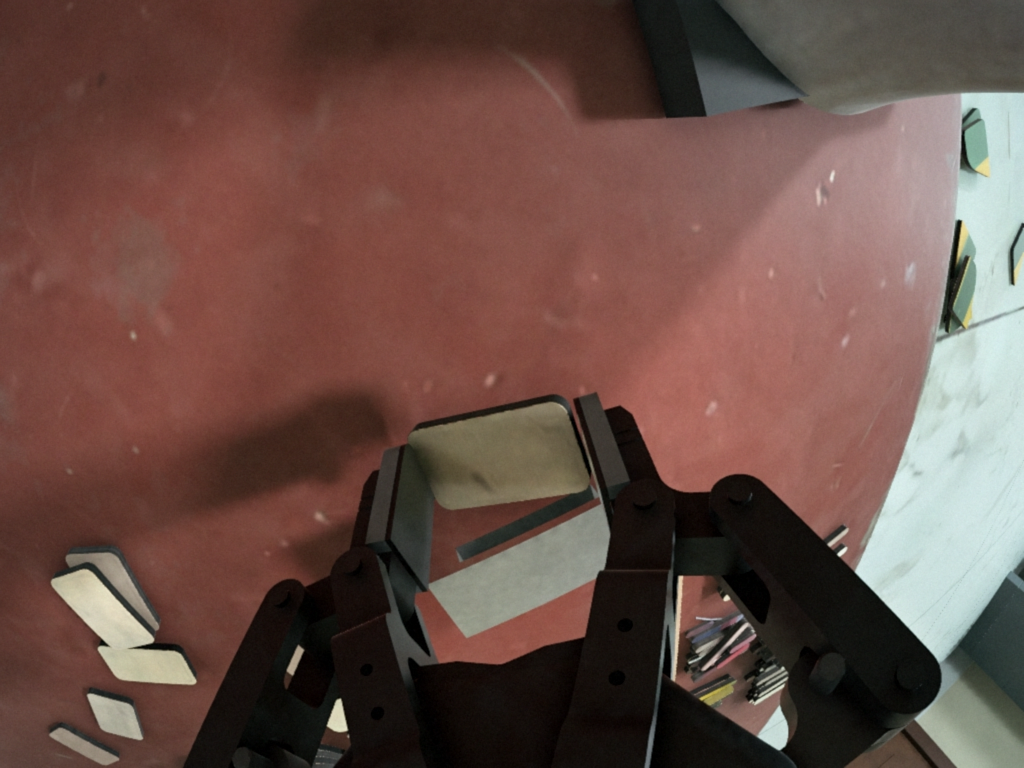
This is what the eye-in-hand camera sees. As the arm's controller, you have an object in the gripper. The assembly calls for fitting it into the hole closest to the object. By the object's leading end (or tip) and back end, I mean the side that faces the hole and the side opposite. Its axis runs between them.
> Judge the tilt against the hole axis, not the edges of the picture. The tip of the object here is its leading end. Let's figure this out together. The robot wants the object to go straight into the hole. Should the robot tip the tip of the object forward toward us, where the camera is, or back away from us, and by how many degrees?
Back away from us, 9 degrees.
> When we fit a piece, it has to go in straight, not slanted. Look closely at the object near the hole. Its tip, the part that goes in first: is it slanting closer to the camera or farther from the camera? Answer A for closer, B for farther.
A
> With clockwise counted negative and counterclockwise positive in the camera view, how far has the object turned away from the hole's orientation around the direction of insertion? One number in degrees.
-29°
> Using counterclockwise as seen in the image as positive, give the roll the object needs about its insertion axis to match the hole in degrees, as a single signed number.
29
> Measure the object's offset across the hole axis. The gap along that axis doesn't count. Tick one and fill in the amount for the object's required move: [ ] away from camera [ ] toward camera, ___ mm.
Away from camera, 7.2 mm
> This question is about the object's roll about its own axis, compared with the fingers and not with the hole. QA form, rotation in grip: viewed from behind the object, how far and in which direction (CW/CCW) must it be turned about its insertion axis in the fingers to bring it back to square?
15° CCW
